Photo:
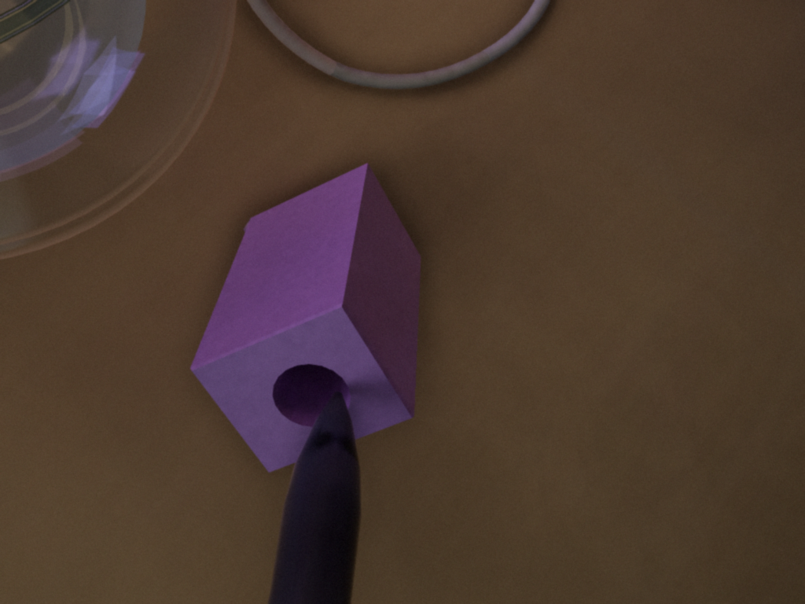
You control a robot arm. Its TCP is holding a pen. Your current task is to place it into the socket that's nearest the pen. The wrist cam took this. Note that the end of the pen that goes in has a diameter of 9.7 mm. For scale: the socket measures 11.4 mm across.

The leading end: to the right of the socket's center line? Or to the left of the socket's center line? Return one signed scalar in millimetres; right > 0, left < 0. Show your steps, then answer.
Leading end at [337, 395], socket at [311, 396]
Gap along the axis ≈ 1.7 mm
Pushed straight in, it lands at [339, 388]
Its miss has a component of 25.6 px right
Scale that way ≈ 6.87 px/mm
Offset = 25.6 / 6.87 = 3.7 mm
Final answer: 3.7
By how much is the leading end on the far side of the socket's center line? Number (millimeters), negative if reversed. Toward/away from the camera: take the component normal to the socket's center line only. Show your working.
Leading end at [337, 395], socket at [311, 396]
Gap along the axis ≈ 1.7 mm
Pushed straight in, it lands at [339, 388]
Its miss has a component of 12.5 px to the near side
Scale that way ≈ 5.47 px/mm
Offset = 12.5 / 5.47 = 2.3 mm
Final answer: -2.3
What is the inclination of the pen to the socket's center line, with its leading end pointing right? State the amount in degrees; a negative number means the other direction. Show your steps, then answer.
Leading end at [337, 395]
30 mm back along its center line: [316, 559]
If it were straight, that would be at [312, 551]
The difference has a component of 4.8 px right
At about 8.6 px/mm, that's 4.8 / 8.6 = 0.6 mm
Its tail end leans asin(0.6 / 30) = 1° that way, so its leading end points left
Final answer: -1
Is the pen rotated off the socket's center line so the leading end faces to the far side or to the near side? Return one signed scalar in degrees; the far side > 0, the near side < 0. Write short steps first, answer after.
If it were straight, the pen would be seen about 38° from end-on
It's seen about 40° from end-on
Its tail end leans 40 - 38 = 2° to the far side, so its leading end points to the near side
Final answer: -2
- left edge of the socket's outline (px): [272, 389]
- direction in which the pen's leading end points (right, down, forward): [0.03, -0.56, 0.83]
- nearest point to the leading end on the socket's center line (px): [310, 403]
